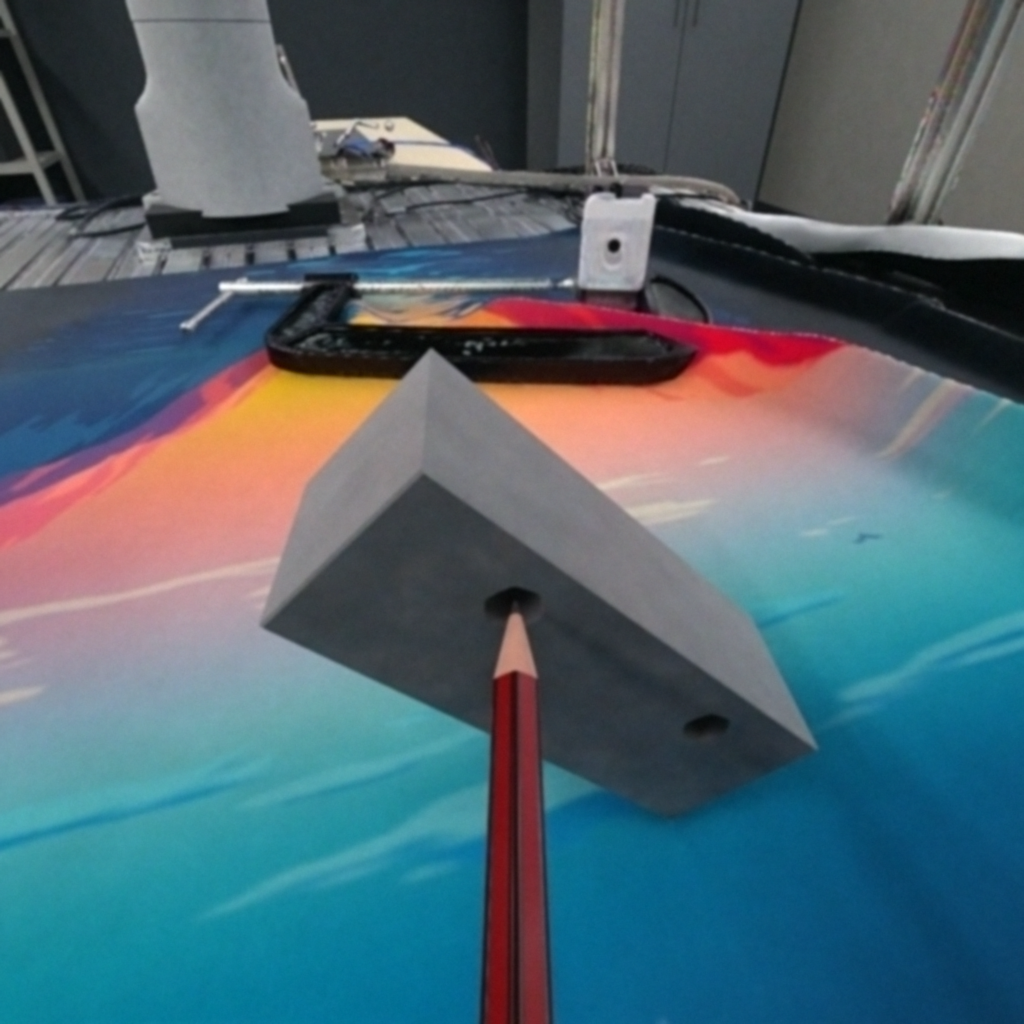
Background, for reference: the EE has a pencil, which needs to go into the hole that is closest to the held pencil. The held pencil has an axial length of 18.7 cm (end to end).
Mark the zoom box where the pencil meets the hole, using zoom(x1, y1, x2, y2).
zoom(400, 520, 650, 770)
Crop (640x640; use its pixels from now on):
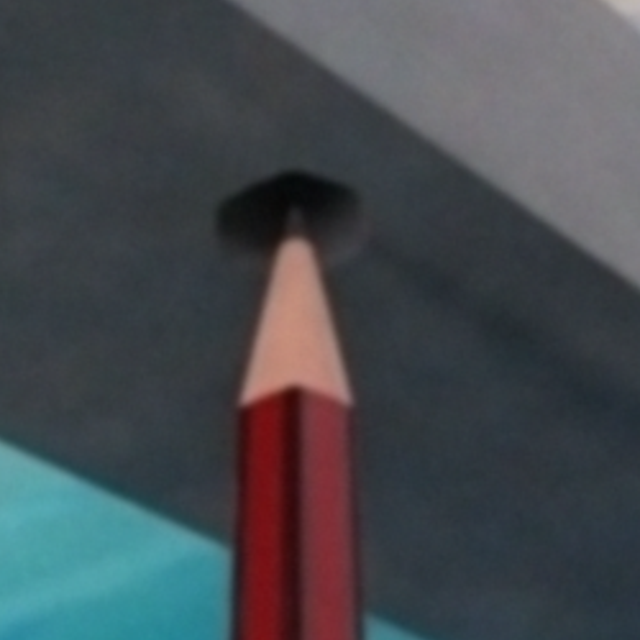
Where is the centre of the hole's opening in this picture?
(291, 227)
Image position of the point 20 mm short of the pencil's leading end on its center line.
(296, 443)
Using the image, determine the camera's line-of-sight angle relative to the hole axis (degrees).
48
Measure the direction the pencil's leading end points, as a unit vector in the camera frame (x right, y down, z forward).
[0.00, -0.53, 0.85]
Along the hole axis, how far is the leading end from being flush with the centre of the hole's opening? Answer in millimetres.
2.1 mm
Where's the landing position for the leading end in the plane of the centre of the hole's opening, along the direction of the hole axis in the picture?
(293, 186)
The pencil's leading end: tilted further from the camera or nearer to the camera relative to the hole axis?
further
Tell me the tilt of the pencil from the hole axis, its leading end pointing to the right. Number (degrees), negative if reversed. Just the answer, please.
4
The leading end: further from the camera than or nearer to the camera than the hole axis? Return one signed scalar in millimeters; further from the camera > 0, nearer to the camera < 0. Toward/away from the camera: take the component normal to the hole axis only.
-4.1
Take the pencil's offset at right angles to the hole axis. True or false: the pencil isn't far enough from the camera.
True
